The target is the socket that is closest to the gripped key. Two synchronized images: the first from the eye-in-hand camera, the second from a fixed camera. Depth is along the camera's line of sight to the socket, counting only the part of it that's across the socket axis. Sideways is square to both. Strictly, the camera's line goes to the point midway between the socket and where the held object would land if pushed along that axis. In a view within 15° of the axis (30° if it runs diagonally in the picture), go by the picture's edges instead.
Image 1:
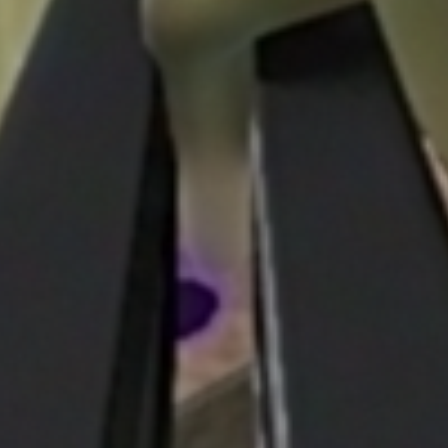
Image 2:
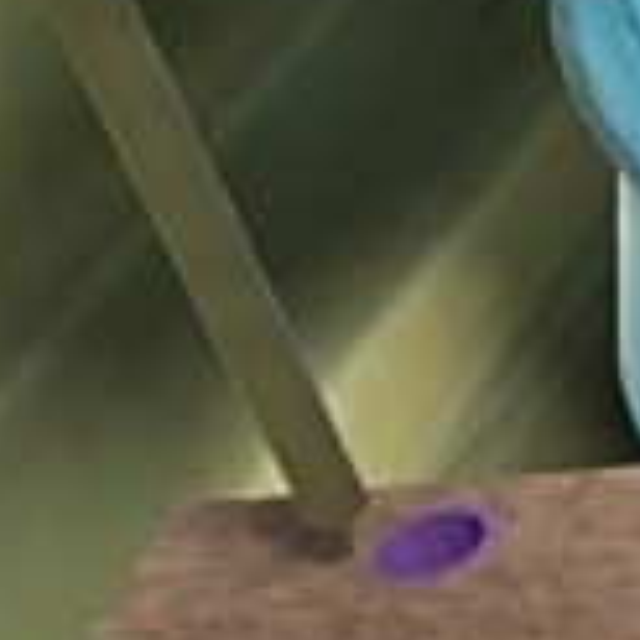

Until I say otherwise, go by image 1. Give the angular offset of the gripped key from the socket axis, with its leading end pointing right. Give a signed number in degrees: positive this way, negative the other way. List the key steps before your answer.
Leading end at (219, 244)
50 mm back along its center line: (215, 103)
If it were straight, that would be at (205, 146)
The difference has a component of 10.2 px right
At about 20.79 px/mm, that's 10.2 / 20.79 = 0.5 mm
Its rear end leans asin(0.5 / 50) = 1° that way, so its leading end points left
So: -1

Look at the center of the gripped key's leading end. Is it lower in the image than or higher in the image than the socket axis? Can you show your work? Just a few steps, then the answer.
Leading end at (219, 244), socket at (172, 295)
Gap along the axis ≈ 4.1 mm
Pushed straight in, it lands at (220, 249)
Its miss has a component of 45.5 px up in the image
Scale that way ≈ 13.09 px/mm
Offset = 45.5 / 13.09 = 3.5 mm
So: higher

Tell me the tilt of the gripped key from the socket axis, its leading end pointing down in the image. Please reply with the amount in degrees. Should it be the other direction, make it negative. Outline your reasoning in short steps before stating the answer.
Leading end at (219, 244)
50 mm back along its center line: (215, 103)
If it were straight, that would be at (205, 146)
The difference has a component of 42.8 px up in the image
At about 20.51 px/mm, that's 42.8 / 20.51 = 2.1 mm
Its rear end leans asin(2.1 / 50) = 2° that way, so its leading end points down in the image
So: 2

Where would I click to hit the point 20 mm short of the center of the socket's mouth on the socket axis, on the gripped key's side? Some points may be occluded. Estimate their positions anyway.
(160, 274)

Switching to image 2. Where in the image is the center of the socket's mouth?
(432, 543)

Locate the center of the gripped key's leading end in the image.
(338, 509)

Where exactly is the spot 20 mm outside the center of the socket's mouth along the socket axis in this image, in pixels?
(321, 278)

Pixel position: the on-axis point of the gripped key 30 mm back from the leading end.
(128, 91)

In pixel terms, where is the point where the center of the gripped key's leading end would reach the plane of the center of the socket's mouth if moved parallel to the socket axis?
(360, 559)

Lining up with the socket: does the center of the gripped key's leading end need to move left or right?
right

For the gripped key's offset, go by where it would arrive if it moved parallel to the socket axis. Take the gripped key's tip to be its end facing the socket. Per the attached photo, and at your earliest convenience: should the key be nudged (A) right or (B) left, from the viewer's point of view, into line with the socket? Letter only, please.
A
